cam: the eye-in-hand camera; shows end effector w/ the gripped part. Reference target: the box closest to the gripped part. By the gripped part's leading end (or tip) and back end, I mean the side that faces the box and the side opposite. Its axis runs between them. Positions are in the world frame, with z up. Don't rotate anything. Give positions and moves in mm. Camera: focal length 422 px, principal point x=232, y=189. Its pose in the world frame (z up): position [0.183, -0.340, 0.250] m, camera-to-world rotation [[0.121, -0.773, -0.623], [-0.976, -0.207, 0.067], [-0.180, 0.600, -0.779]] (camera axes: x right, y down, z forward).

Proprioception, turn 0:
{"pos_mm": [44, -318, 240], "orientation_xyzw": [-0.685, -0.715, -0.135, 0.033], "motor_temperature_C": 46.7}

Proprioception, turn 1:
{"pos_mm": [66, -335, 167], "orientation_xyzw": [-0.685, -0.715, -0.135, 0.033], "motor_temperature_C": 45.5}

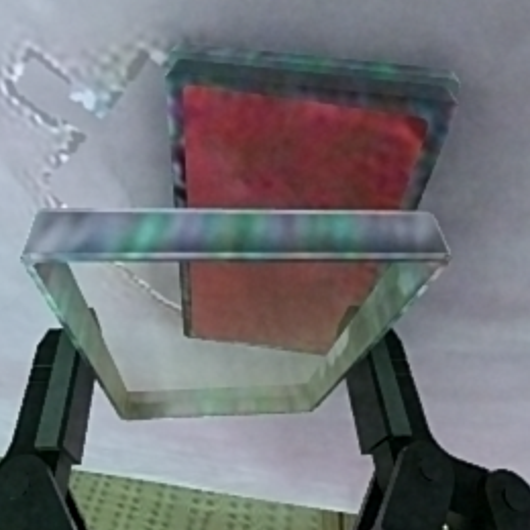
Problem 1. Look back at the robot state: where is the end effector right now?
[66, -335, 167]

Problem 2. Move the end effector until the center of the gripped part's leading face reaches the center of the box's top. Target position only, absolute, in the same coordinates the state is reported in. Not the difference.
[77, -348, 139]

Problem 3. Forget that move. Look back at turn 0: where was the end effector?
[44, -318, 240]
